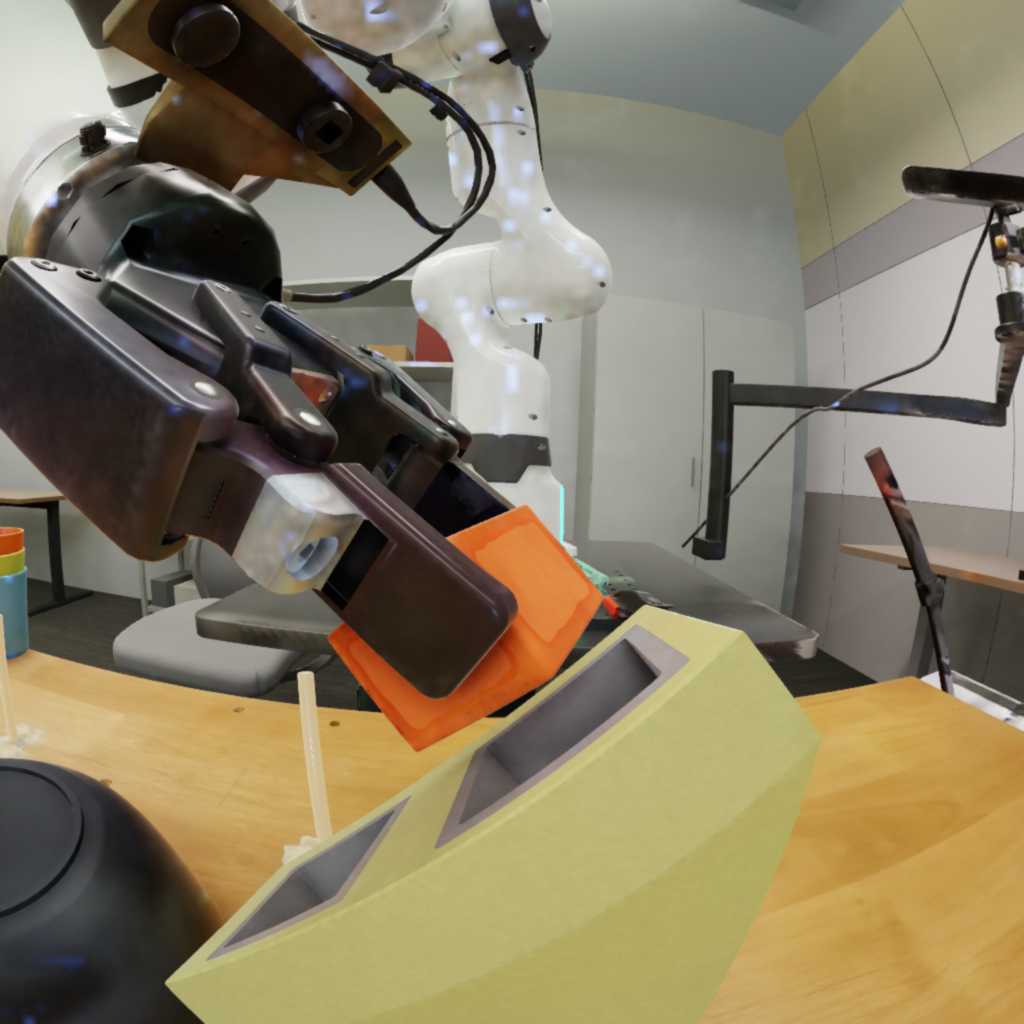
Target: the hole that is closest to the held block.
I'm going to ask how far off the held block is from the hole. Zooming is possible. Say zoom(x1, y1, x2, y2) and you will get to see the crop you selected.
zoom(370, 540, 730, 900)
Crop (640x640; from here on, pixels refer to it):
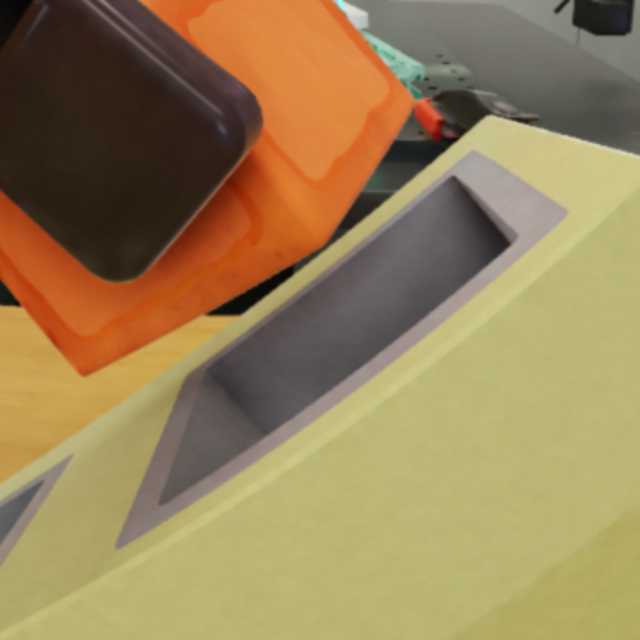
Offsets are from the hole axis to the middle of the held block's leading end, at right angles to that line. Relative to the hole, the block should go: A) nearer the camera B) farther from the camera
A
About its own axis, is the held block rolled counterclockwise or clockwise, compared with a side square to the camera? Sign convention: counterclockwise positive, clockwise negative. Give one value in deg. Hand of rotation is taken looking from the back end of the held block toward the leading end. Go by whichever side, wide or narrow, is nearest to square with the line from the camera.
-34.9
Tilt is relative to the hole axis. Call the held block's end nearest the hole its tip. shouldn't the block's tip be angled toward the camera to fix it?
yes
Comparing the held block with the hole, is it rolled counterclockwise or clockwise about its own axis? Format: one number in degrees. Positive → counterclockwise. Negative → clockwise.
-25.4
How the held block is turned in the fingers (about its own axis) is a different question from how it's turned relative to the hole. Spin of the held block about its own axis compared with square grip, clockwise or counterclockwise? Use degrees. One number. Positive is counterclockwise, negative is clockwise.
-6.7
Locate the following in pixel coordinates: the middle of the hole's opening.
(332, 319)
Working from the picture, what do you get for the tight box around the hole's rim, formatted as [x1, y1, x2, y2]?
[155, 173, 528, 510]
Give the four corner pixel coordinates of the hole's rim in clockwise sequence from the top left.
(206, 367), (452, 173), (528, 231), (155, 510)
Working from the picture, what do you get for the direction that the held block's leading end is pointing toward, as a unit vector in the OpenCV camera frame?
[0.62, 0.78, -0.10]
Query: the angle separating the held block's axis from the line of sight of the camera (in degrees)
80.6
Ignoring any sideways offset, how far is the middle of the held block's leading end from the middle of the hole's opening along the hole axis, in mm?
11.1 mm
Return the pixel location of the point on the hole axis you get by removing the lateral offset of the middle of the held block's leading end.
(267, 243)
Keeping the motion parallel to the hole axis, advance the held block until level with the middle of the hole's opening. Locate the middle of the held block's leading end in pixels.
(320, 310)
